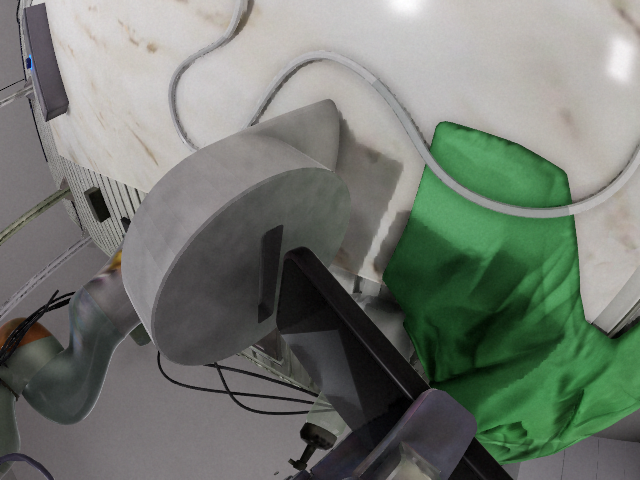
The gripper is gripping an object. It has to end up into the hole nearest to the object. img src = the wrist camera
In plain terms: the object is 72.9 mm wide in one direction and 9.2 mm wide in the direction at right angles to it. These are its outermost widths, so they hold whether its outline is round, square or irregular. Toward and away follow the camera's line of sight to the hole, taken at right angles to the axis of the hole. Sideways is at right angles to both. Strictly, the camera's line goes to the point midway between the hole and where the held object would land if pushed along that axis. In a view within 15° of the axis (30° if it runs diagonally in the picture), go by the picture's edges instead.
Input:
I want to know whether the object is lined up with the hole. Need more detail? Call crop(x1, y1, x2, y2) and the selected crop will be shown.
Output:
crop(150, 110, 520, 480)
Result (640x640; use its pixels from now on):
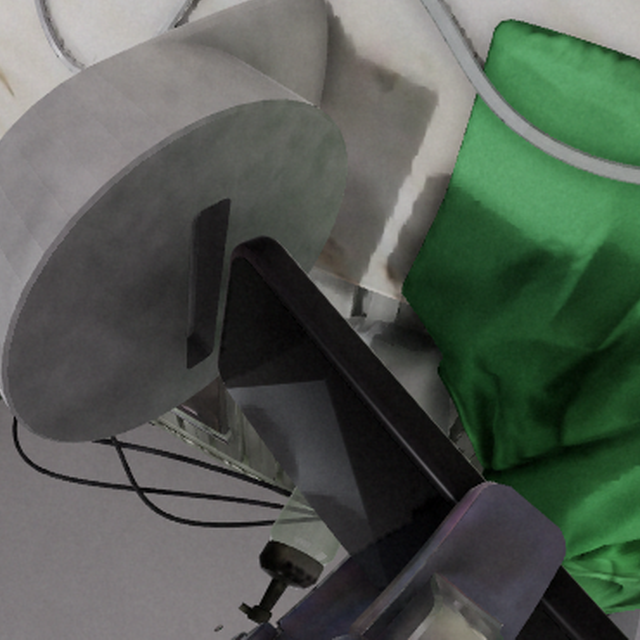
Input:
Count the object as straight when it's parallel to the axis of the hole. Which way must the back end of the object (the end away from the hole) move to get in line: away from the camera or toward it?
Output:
Away from the camera
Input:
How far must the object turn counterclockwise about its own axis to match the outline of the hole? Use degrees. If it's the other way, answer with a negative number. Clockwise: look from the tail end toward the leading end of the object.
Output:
-1
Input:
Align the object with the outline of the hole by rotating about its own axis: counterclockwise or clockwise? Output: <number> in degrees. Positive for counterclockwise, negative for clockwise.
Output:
-1
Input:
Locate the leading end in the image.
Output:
(232, 309)
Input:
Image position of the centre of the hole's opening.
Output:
(204, 299)
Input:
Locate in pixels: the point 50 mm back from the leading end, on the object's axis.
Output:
(337, 447)
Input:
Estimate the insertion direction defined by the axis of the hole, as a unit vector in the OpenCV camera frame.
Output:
[-0.71, -0.58, 0.40]
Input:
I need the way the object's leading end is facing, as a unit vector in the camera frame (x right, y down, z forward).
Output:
[-0.58, -0.65, 0.49]
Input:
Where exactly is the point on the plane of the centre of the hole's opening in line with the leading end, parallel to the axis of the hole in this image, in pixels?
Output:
(215, 293)
